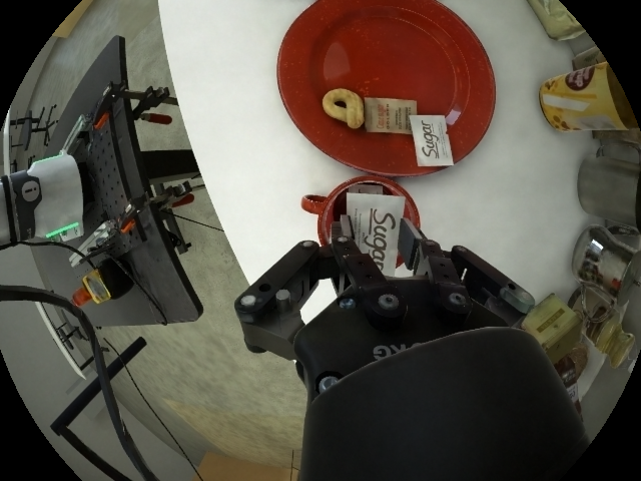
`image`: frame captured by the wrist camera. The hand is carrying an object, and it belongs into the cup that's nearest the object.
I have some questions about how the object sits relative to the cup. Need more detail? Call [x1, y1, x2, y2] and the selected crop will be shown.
[270, 100, 470, 300]
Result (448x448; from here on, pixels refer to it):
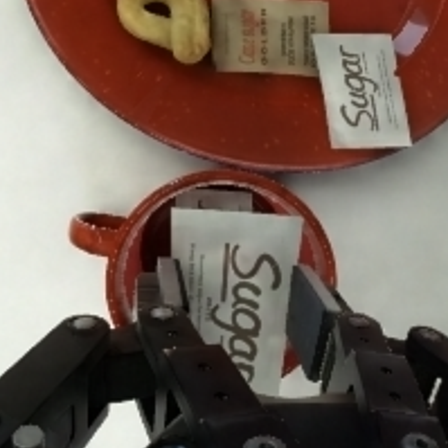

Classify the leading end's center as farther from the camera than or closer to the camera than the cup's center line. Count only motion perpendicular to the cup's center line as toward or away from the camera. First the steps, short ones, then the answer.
Leading end at (228, 311), cup at (222, 290)
Gap along the axis ≈ 32.9 mm
Pushed straight in, it lands at (223, 285)
Its miss has a component of 4.5 px closer to the camera
Scale that way ≈ 2.53 px/mm
Offset = 4.5 / 2.53 = 1.8 mm
So: Closer

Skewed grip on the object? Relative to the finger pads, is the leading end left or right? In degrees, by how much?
Unclear from this view: somewhere between 42° left and 19° right. I'd look again from closer, or from another side.

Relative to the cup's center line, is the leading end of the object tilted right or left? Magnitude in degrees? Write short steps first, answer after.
Leading end at (228, 311)
10 mm back along its center line: (231, 320)
If it were straight, that would be at (229, 321)
The difference has a component of 1.4 px right
At about 3.28 px/mm, that's 1.4 / 3.28 = 0.4 mm
Its rear end leans asin(0.4 / 10) = 2° that way, so its leading end points left
So: Left, 2°

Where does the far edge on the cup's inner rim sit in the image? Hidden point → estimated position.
(238, 388)

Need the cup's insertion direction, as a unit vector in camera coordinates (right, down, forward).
[0.15, -0.31, 0.94]

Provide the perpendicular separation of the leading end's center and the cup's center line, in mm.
1.9 mm
